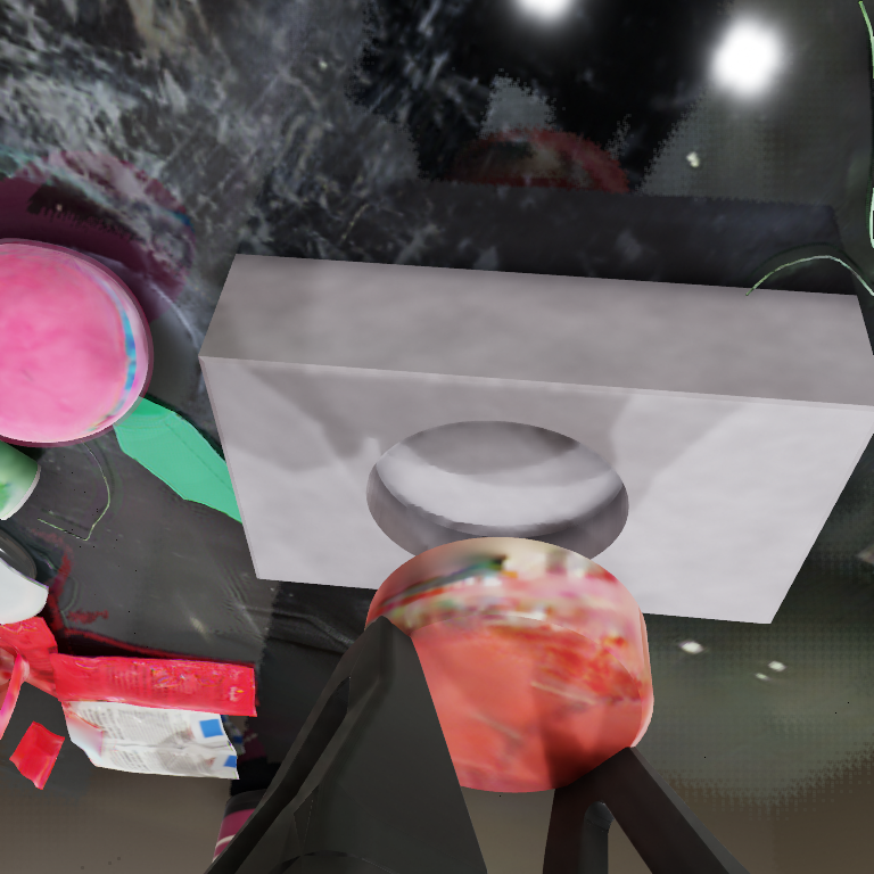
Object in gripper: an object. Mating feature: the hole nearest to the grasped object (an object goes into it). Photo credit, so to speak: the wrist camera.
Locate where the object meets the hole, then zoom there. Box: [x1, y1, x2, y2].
[190, 320, 710, 840]
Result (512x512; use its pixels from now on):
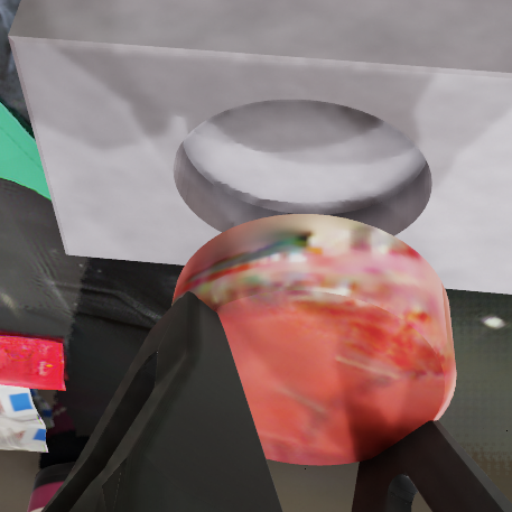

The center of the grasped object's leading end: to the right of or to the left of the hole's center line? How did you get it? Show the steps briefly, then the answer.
Leading end at (310, 308), hole at (300, 184)
Gap along the axis ≈ 28.6 mm
Pushed straight in, it lands at (317, 187)
Its miss has a component of 16.9 px right
Scale that way ≈ 4.74 px/mm
Offset = 16.9 / 4.74 = 3.6 mm
Answer: Right

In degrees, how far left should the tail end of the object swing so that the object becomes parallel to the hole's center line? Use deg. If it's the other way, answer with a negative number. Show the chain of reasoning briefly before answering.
Leading end at (310, 308)
10 mm back along its center line: (308, 349)
If it were straight, that would be at (307, 356)
The difference has a component of 0.2 px right
At about 5.44 px/mm, that's 0.2 / 5.44 = 0.0 mm
Its tail end leans asin(0.0 / 10) = 0° that way
Answer: 0

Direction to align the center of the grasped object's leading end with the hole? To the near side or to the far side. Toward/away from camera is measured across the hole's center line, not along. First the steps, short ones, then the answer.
Leading end at (310, 308), hole at (300, 184)
Gap along the axis ≈ 28.6 mm
Pushed straight in, it lands at (317, 187)
Its miss has a component of 2.0 px to the far side
Scale that way ≈ 2.79 px/mm
Offset = 2.0 / 2.79 = 0.7 mm
Answer: Near side

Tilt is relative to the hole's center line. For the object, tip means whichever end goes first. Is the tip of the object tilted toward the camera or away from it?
away

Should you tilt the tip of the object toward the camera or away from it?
toward
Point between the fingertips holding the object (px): (289, 365)
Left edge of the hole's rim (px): (173, 175)
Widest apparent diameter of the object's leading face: 267 px
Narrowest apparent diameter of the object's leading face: 183 px
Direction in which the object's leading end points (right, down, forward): [0.10, -0.59, 0.80]
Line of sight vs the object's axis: 48°
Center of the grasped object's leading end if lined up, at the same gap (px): (291, 304)
